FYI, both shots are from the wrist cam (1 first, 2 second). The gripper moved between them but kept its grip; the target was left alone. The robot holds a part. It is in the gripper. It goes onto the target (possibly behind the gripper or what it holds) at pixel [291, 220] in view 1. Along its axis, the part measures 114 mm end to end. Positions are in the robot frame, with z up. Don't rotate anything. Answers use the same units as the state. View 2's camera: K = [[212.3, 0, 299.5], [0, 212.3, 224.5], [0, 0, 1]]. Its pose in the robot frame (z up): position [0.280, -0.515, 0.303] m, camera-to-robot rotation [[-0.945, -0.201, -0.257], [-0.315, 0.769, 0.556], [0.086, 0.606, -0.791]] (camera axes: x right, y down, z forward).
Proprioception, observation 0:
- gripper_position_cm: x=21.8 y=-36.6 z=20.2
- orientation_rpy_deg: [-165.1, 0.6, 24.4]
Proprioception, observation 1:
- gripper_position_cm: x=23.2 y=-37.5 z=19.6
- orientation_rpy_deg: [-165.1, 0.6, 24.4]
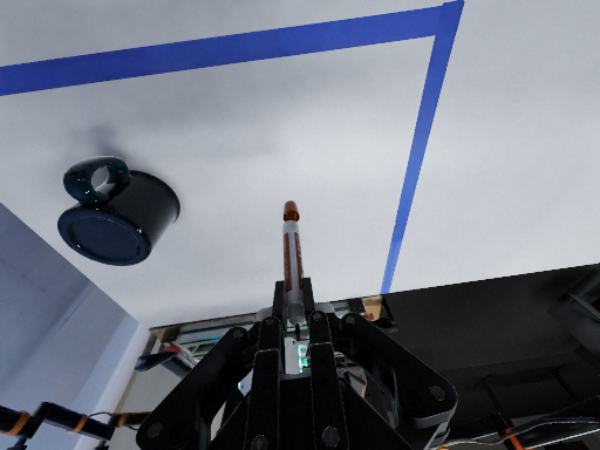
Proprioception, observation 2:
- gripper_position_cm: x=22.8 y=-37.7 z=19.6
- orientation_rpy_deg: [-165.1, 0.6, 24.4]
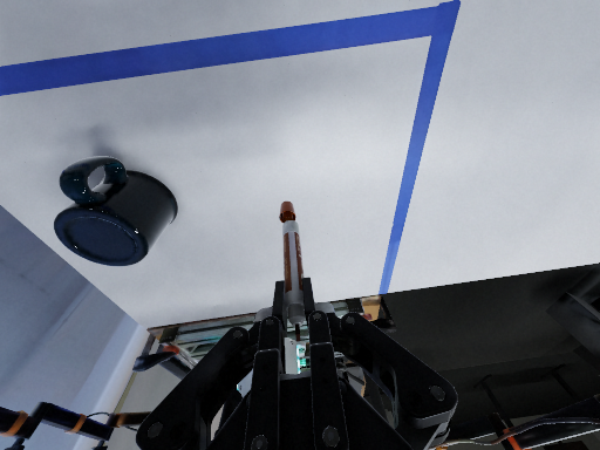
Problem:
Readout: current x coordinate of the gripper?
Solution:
22.8
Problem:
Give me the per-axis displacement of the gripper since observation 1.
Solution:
x=-0.4 y=-0.2 z=0.0
